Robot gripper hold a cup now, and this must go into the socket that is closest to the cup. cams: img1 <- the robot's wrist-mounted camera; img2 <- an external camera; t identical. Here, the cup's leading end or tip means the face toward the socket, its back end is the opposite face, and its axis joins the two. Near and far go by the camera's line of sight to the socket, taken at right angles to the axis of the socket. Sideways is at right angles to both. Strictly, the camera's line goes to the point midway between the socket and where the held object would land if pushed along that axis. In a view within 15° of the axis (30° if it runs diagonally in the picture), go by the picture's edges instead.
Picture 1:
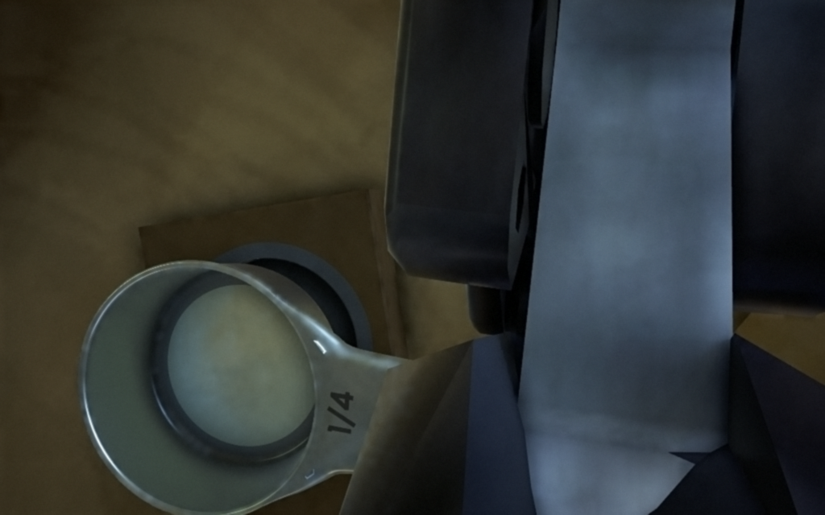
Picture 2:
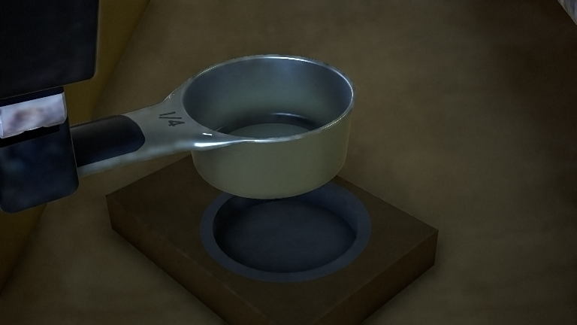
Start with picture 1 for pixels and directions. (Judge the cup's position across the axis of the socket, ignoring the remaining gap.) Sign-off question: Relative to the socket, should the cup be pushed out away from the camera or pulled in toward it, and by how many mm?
Out away from the camera, 8.9 mm
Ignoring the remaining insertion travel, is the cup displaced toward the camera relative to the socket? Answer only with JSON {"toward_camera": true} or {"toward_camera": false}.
{"toward_camera": true}
